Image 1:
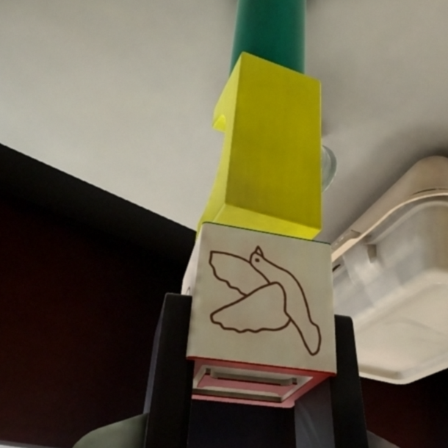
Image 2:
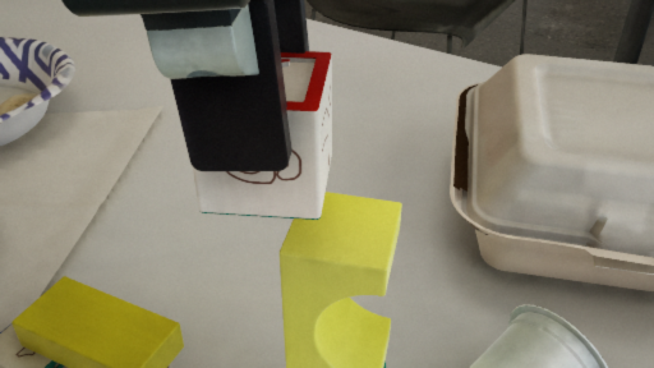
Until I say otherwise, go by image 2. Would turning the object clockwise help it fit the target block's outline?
Yes.
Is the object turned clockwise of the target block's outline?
No.
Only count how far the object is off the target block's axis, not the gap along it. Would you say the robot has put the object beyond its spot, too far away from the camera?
No
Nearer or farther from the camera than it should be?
nearer
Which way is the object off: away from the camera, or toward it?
toward
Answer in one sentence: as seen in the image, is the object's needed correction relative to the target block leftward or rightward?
Its needed correction is rightward.
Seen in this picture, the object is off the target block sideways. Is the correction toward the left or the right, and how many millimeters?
Toward the right, 20 mm
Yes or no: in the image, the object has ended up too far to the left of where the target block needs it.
Yes
